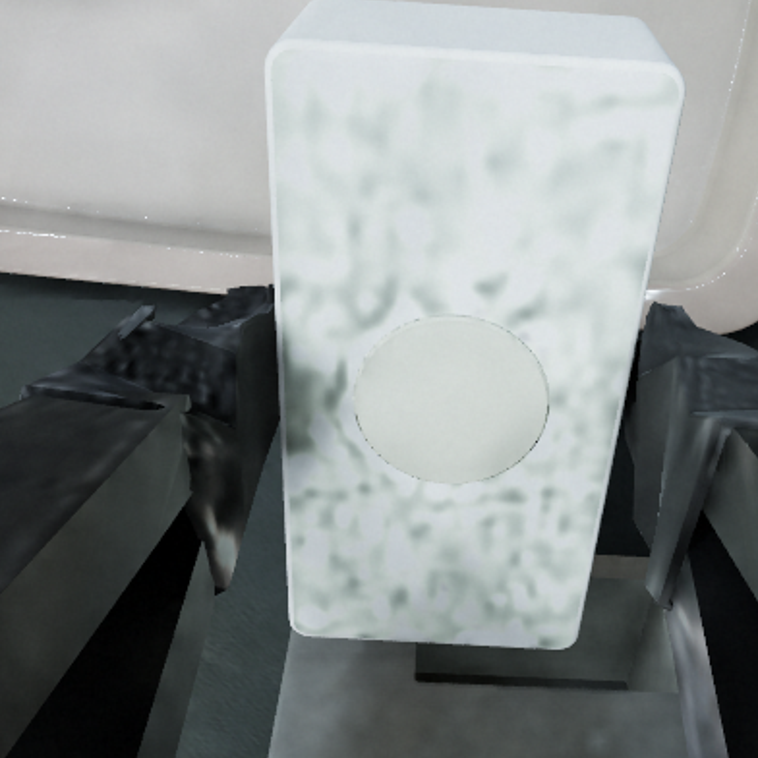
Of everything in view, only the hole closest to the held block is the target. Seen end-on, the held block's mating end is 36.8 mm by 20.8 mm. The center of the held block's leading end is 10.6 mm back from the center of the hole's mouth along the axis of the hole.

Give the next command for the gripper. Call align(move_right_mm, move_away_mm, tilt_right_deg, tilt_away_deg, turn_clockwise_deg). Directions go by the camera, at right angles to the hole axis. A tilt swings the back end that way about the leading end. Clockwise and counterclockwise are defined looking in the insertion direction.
align(15.9, 5.0, 1, -4, -1)
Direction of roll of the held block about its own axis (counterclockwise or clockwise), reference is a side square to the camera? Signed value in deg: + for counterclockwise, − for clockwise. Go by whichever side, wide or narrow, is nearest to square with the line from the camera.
0
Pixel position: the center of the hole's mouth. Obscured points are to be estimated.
x=543, y=627
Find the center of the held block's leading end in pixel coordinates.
x=436, y=589
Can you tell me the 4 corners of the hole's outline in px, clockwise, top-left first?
x=419, y=568, x=657, y=580, x=681, y=693, x=414, y=681
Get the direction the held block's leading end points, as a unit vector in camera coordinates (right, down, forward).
[-0.06, 0.80, 0.60]
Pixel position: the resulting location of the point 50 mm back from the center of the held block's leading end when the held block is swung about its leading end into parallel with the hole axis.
x=460, y=256
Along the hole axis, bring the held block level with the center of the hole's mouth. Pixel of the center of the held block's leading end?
x=432, y=638
